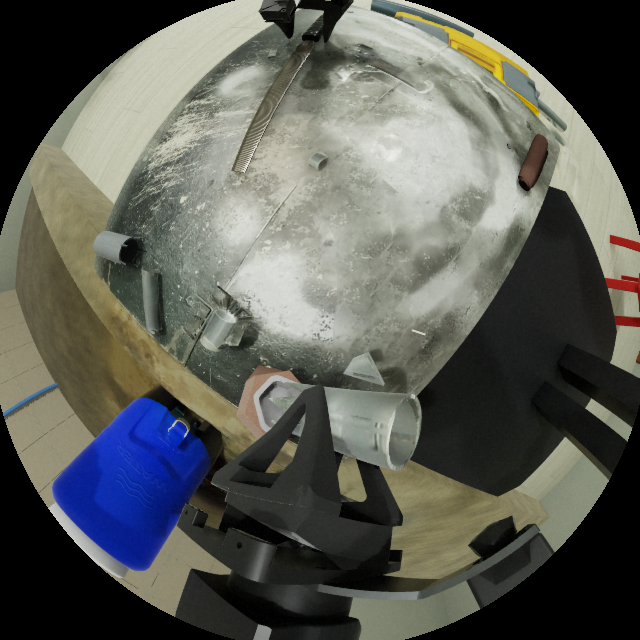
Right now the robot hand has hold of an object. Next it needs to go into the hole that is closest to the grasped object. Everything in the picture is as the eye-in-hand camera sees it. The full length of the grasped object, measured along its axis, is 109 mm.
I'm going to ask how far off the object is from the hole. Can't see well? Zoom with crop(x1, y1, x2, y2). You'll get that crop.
crop(270, 220, 490, 440)
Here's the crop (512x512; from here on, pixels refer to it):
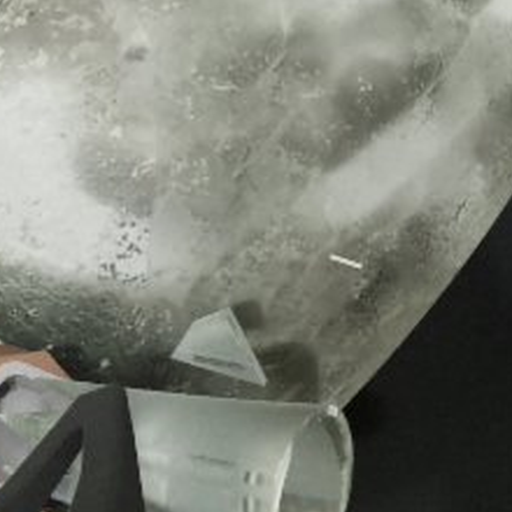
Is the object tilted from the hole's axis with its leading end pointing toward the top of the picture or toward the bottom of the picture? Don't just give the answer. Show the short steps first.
Leading end at (37, 430)
50 mm back along its center line: (130, 457)
If it were straight, that would be at (116, 407)
The difference has a component of 52.5 px toward the bottom of the picture
At about 3.55 px/mm, that's 52.5 / 3.55 = 14.8 mm
Its tail end leans asin(14.8 / 50) = 17° that way, so its leading end points toward the top of the picture
Answer: Up
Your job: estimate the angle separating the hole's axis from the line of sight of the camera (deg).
26°
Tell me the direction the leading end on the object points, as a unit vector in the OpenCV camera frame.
[-0.63, 0.14, 0.76]
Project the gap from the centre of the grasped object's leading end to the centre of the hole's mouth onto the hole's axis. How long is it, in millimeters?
8.1 mm
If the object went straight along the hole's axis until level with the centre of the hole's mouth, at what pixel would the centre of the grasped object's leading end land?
(27, 432)
